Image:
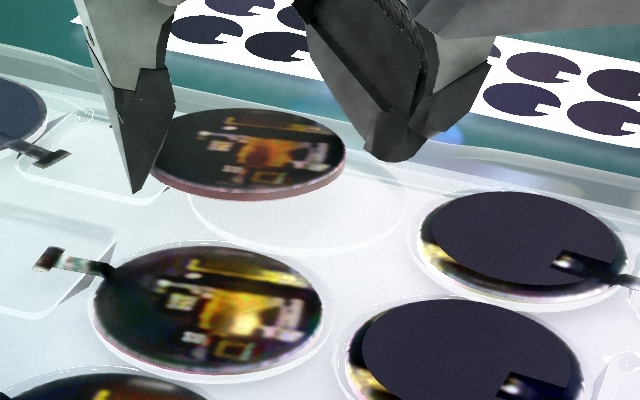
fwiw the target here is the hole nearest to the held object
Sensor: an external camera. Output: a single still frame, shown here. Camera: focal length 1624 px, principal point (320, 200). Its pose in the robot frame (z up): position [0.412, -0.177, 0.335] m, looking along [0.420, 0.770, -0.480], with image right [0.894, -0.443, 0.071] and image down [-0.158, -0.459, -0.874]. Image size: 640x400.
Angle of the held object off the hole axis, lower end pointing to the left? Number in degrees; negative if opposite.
-2
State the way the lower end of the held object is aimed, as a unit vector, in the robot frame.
[0.00, -0.06, -1.00]
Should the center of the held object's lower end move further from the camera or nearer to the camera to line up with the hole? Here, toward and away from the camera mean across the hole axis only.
Nearer
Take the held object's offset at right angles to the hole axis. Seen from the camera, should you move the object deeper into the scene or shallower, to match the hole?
Shallower
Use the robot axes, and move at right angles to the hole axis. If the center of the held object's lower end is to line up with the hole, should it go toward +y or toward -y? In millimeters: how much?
-y, 7.3 mm
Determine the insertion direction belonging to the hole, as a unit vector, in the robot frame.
[0.00, 0.00, -1.00]
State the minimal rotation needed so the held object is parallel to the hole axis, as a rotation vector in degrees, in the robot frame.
[4, 0, 0]
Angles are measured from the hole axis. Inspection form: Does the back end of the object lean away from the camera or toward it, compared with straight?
The back end leans 3° away from the camera.
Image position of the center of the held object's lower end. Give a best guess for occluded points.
(244, 159)
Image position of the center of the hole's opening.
(297, 192)
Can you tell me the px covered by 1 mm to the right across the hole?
4.4
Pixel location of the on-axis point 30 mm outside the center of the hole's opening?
(306, 71)
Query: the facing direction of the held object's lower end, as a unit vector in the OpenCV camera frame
[-0.04, 0.90, 0.43]
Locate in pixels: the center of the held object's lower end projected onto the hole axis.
(299, 166)
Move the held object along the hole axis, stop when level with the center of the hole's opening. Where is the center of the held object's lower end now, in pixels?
(242, 184)
